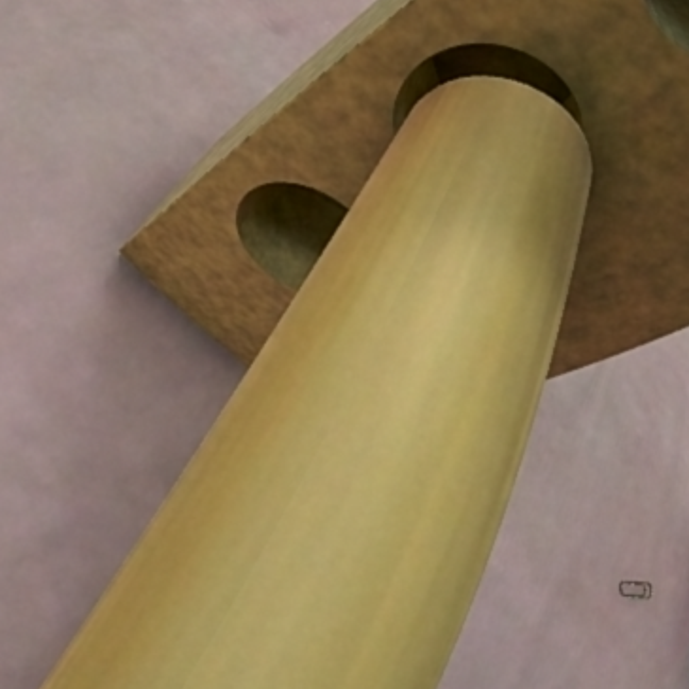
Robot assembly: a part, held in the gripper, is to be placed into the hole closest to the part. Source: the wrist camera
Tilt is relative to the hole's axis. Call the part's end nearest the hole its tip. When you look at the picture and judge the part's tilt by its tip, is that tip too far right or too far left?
The tip is too far right.
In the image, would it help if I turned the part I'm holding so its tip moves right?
No
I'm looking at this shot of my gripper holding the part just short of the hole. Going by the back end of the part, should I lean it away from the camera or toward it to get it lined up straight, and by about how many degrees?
Toward the camera, 6°
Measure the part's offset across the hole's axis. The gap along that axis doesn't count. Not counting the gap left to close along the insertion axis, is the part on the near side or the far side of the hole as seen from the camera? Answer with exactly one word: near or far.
far
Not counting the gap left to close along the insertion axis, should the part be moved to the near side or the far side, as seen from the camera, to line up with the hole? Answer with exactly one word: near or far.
near
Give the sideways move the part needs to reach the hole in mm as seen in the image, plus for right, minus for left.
-2 mm
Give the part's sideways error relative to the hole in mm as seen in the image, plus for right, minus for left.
+2 mm
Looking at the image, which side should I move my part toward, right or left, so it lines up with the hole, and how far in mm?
Left, 2 mm
